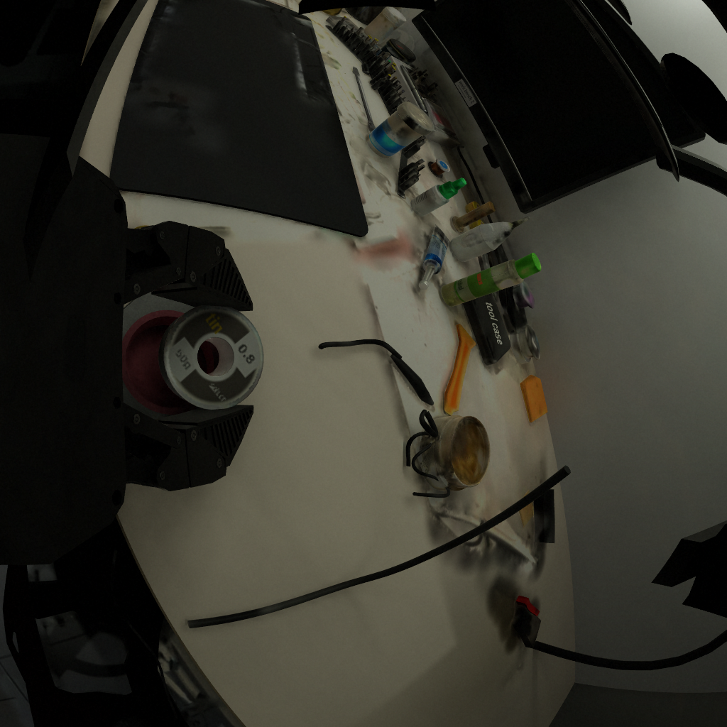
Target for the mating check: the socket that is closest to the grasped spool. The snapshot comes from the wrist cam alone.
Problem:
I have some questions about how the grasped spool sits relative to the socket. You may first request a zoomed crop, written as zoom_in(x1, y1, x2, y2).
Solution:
zoom_in(60, 280, 280, 500)
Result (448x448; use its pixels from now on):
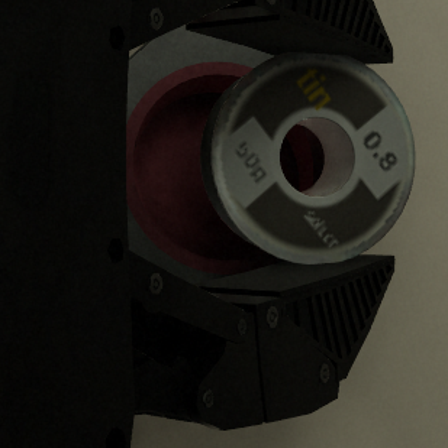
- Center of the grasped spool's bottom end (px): (291, 158)
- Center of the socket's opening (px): (225, 165)
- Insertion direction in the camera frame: [-0.63, 0.22, 0.75]
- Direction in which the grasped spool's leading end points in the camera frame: [-0.63, -0.02, 0.78]
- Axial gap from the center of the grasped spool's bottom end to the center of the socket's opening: 10.4 mm
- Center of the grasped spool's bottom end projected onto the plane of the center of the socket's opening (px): (283, 166)
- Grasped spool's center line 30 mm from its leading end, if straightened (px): (318, 131)
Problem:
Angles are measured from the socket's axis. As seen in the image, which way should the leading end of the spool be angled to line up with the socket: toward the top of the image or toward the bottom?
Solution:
bottom
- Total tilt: 14 degrees
